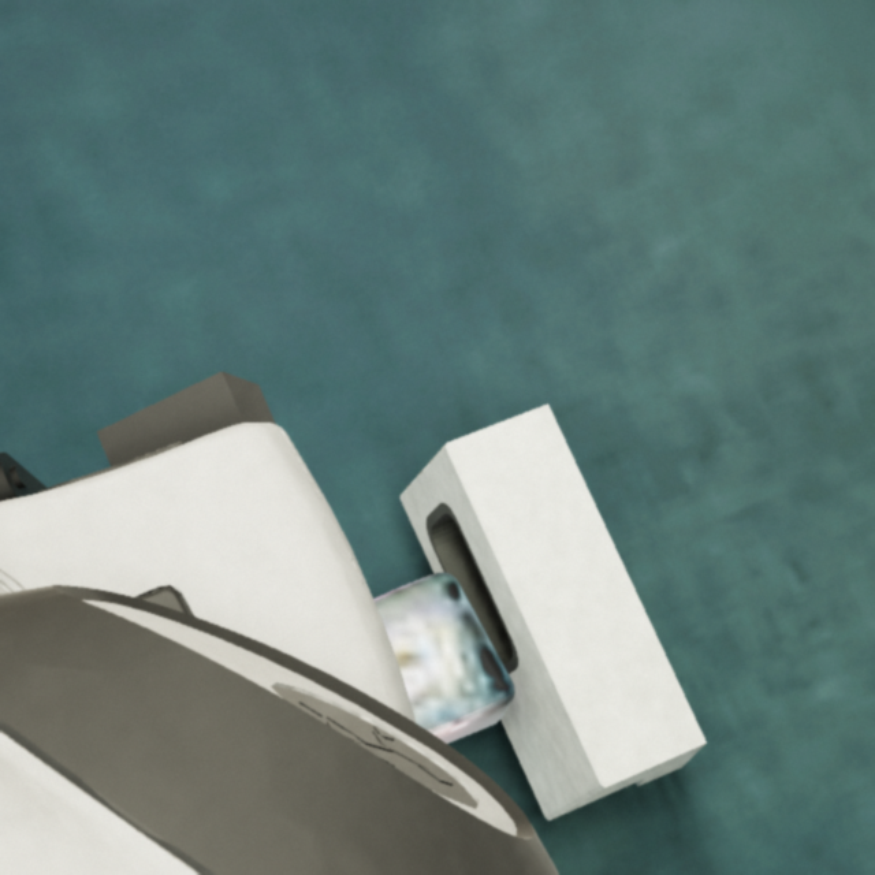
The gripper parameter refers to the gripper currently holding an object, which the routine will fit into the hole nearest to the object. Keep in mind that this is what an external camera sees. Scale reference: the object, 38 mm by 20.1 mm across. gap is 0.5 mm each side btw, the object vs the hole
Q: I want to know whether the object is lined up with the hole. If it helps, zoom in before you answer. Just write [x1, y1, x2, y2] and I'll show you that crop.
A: [330, 370, 770, 810]
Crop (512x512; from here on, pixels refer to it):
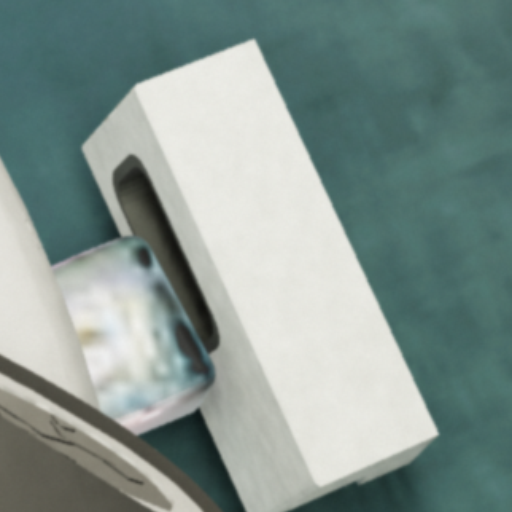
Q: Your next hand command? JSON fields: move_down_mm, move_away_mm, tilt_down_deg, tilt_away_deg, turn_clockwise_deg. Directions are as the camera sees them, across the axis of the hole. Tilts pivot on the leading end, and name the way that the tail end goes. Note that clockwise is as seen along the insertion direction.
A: {"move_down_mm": -12.0, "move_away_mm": -3.1, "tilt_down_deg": 0, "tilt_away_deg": 1, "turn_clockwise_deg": 11}
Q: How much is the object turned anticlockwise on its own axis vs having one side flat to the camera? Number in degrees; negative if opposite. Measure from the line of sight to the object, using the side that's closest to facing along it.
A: +17.0
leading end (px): (176, 315)
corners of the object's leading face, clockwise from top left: (145, 228), (224, 370), (207, 401), (130, 262)
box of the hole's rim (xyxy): [113, 160, 217, 354]
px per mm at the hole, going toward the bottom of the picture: 4.8
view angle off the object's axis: 69.3°
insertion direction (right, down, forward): [0.87, -0.33, 0.35]
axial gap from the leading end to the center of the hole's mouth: 1.3 mm
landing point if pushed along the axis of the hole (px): (181, 313)
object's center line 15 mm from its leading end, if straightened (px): (113, 341)
